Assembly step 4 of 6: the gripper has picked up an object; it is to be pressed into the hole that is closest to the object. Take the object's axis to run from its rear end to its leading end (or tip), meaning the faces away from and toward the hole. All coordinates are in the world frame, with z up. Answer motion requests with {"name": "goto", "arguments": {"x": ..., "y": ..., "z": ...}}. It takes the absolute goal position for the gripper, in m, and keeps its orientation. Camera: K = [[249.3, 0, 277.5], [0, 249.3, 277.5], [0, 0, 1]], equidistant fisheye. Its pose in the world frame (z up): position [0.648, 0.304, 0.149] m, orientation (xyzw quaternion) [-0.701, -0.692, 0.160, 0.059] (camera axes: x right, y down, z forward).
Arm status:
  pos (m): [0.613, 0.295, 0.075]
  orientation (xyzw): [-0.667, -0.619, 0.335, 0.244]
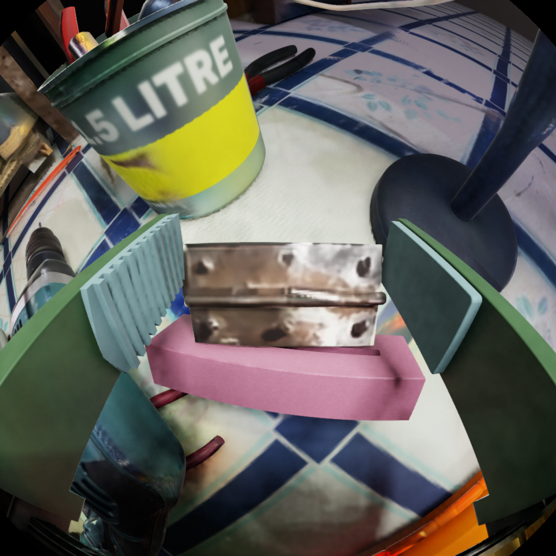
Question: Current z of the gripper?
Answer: 0.075 m
